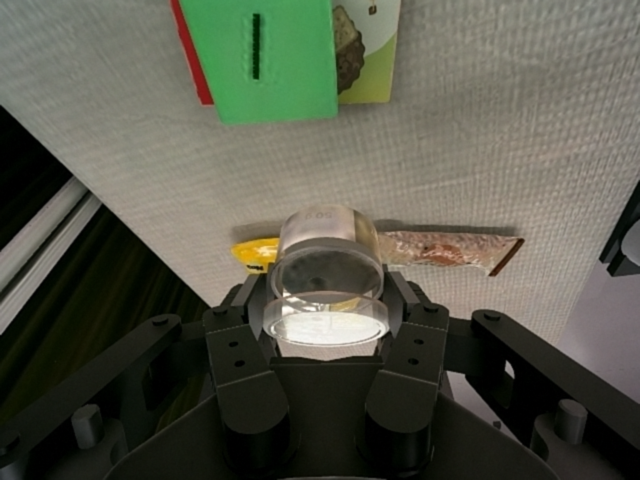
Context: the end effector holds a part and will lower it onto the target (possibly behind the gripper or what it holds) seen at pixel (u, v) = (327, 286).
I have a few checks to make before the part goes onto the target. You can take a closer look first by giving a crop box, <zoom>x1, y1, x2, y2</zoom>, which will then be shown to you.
<zoom>200, 200, 410, 410</zoom>
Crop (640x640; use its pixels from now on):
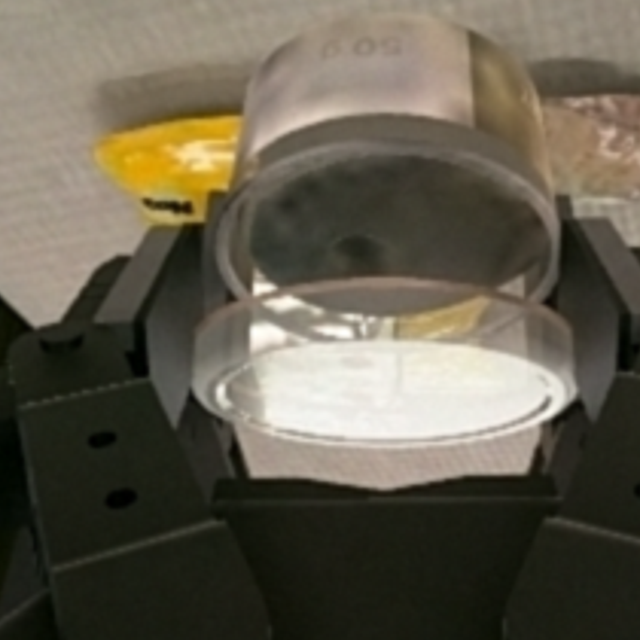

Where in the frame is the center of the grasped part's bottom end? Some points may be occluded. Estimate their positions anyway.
(384, 353)

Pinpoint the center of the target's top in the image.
(389, 264)

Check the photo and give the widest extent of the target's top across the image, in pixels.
352 px

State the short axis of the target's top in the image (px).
210 px

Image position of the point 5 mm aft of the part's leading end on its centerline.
(384, 383)

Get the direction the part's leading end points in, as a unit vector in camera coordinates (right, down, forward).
[0.01, -0.85, 0.53]

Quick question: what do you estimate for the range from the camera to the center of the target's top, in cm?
16.7 cm

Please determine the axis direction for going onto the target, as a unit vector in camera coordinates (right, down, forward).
[0.02, -0.72, 0.70]

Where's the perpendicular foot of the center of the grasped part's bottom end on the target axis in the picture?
(388, 332)

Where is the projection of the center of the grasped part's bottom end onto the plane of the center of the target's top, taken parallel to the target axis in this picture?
(385, 286)

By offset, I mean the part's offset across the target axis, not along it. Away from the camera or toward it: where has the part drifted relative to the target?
Away from it

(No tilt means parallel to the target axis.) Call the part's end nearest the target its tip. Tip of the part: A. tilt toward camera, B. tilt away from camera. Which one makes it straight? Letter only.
B

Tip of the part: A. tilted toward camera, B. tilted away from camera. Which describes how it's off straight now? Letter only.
A
